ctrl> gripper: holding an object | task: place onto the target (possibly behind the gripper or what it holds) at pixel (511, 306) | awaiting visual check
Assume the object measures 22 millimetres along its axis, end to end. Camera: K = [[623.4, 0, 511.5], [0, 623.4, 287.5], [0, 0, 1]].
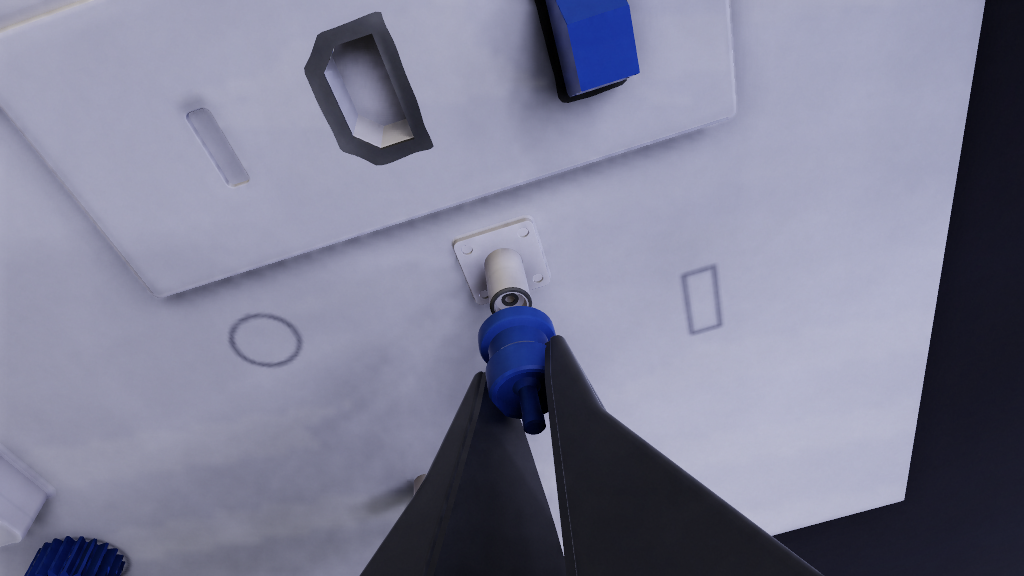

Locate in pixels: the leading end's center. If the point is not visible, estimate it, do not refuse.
(515, 333)

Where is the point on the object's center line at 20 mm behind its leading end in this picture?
(533, 419)

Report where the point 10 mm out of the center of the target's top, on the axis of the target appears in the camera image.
(517, 338)

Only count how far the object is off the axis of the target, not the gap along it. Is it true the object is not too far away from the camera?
Yes

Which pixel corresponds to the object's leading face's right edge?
(553, 326)

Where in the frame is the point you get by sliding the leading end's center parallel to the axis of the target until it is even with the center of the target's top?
(509, 298)

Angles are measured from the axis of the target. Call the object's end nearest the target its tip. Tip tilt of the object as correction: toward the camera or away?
As correction, the tip should be tilted 3° away from the camera.

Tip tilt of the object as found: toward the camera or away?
As found, the tip is tilted 3° toward the camera.

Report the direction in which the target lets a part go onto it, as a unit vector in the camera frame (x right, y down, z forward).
[-0.12, -0.57, 0.81]

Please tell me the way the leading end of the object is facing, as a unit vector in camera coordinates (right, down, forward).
[-0.13, -0.62, 0.78]
